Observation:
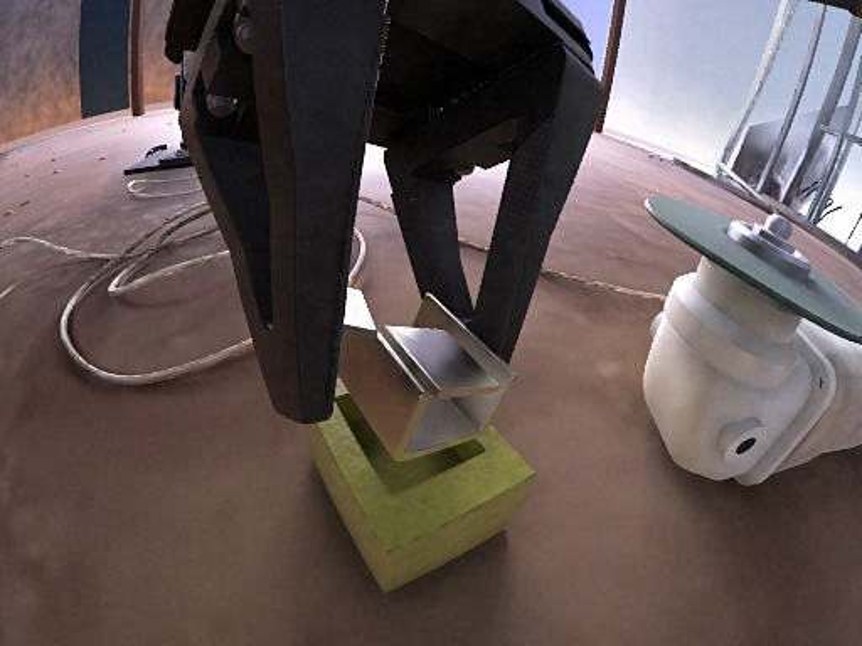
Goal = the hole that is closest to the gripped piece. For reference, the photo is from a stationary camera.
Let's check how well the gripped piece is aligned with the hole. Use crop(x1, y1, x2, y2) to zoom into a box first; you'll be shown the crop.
crop(200, 250, 540, 590)
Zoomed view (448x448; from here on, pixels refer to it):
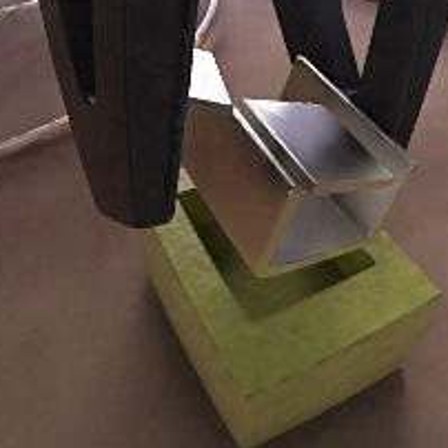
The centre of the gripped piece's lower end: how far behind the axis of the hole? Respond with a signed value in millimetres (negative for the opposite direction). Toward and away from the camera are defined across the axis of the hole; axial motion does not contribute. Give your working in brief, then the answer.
Bottom at (263, 194), hole at (271, 229)
Gap along the axis ≈ 13.7 mm
Pushed straight in, it lands at (258, 244)
Its miss has a component of 16.1 px toward the viewer
Scale that way ≈ 4.03 px/mm
Offset = 16.1 / 4.03 = 4.0 mm
Final answer: -4.0
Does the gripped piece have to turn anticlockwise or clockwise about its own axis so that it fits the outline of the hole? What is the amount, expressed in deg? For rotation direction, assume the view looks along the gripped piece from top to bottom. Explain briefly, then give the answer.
Across its bottom, its midline runs from (219, 137) to (317, 263)
Matched to the hole, that would run from (223, 136) to (313, 265)
So it's rolled about 3° anticlockwise
Final answer: clockwise, 3°
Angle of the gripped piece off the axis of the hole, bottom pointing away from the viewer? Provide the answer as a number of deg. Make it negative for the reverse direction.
-7
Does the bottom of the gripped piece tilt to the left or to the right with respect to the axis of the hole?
left
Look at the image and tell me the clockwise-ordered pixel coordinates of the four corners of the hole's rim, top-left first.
(174, 194), (288, 158), (377, 264), (249, 323)
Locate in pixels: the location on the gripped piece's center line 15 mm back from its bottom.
(293, 123)
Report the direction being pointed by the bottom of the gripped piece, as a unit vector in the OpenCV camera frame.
[-0.35, 0.83, 0.43]
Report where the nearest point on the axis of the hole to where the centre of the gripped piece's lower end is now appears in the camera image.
(276, 179)
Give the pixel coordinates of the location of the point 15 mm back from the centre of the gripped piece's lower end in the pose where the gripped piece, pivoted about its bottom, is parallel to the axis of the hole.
(269, 125)
